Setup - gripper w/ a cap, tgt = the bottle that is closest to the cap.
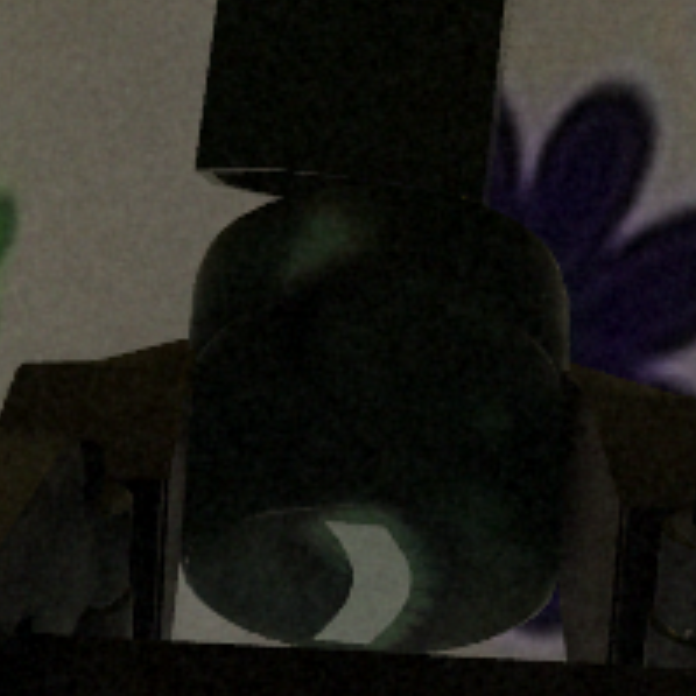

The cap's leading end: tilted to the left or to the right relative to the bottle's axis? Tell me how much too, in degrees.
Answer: 4 degrees left

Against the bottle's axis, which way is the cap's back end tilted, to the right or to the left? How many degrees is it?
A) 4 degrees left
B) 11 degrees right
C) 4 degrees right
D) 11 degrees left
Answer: C

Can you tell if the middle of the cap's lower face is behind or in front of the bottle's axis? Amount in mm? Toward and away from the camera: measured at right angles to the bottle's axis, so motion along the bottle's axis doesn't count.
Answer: Can't tell exactly from this view: probably between 2.0 mm in front and 9.0 mm behind. A closer look or another angle would help.

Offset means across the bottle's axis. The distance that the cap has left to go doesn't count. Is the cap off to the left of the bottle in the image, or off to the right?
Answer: It's off to the right.

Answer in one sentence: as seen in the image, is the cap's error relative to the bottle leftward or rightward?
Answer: Its error is rightward.

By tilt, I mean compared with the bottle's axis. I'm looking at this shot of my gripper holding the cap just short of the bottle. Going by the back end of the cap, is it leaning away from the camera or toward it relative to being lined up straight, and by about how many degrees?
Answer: Toward the camera, 26°

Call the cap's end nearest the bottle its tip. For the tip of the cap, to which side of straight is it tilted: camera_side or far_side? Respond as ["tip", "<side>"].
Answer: ["tip", "far_side"]

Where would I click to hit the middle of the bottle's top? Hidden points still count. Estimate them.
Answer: (344, 193)

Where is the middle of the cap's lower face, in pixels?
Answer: (381, 273)

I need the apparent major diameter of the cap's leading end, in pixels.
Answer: 363

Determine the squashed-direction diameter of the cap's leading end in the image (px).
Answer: 188

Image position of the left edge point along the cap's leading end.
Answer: (199, 262)

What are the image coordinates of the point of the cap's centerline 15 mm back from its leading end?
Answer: (375, 431)

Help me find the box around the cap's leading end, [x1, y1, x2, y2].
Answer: [200, 174, 563, 363]

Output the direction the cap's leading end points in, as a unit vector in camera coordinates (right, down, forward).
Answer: [0.03, -0.80, 0.60]

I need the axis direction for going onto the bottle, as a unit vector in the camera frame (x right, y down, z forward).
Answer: [0.12, -0.98, 0.18]

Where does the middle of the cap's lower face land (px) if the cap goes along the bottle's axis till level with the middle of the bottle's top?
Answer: (390, 198)

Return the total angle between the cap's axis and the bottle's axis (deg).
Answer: 27
